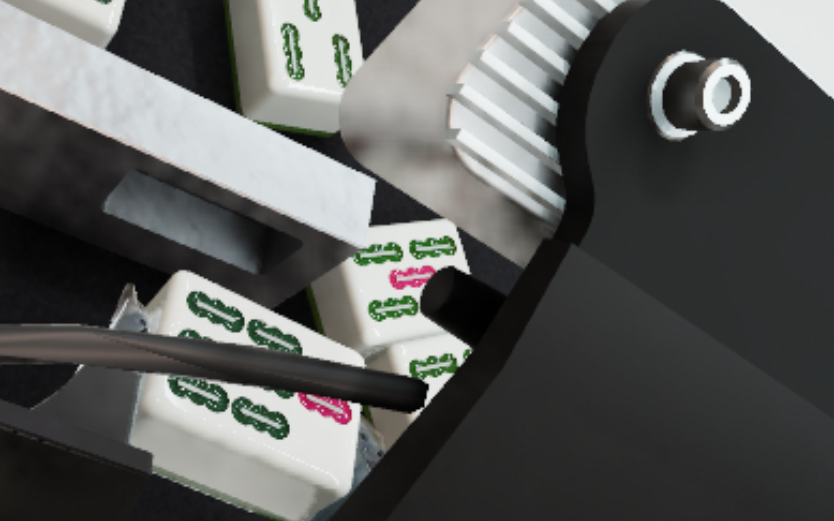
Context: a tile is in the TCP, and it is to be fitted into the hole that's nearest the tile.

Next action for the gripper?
Swing the tile's tail end 11.6 degrees to the far side, pivoting on its leading end. Move the tile 16 mm left and 26 mm to the far side. Then slide it straight in.

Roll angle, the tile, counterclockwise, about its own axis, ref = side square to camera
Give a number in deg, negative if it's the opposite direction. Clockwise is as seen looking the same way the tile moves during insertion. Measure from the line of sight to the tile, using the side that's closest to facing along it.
-23.2
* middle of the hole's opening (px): [202, 225]
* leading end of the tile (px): [252, 334]
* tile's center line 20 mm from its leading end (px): [236, 416]
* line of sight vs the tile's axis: 53.9 degrees
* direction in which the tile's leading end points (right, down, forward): [0.15, -0.84, 0.52]
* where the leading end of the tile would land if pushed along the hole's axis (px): [280, 181]
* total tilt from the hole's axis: 11.7 degrees
